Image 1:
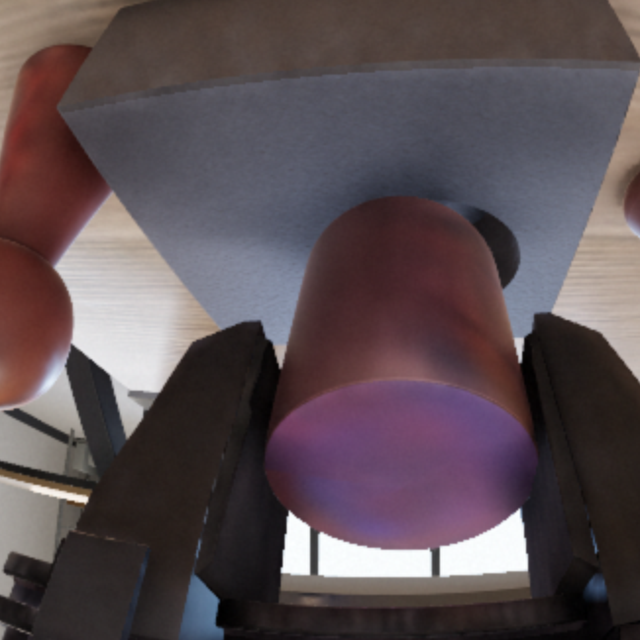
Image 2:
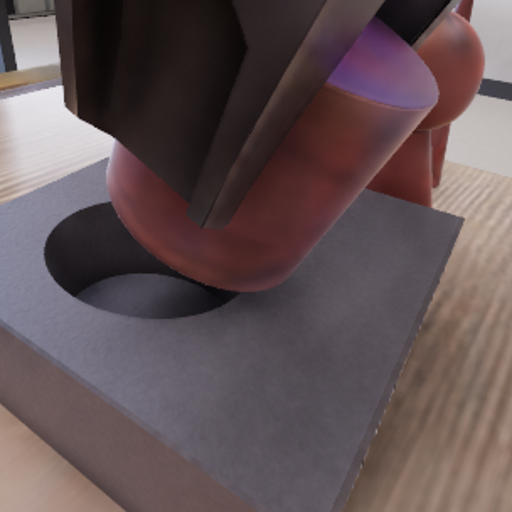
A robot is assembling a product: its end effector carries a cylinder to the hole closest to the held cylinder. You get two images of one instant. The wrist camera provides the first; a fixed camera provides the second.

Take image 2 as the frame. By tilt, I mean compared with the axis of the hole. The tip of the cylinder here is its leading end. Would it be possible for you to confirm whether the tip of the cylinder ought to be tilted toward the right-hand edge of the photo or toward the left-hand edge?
It ought to be tilted toward the right-hand edge.
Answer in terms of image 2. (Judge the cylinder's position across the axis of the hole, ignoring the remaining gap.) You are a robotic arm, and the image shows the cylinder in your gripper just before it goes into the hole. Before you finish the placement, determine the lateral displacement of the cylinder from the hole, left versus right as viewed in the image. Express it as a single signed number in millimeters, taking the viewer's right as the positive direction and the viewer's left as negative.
+11.5 mm
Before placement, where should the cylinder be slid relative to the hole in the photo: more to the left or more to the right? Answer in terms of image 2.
It should be slid more to the left.
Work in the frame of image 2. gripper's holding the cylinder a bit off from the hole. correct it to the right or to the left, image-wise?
to the left
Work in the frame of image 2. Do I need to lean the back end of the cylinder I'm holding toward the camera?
No.
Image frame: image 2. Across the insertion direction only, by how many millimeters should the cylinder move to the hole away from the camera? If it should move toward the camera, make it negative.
+2.8 mm
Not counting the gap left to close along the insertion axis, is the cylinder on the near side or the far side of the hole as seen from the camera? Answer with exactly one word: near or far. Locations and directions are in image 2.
near
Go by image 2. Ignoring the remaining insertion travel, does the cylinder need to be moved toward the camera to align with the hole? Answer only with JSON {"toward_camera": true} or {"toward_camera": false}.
{"toward_camera": false}
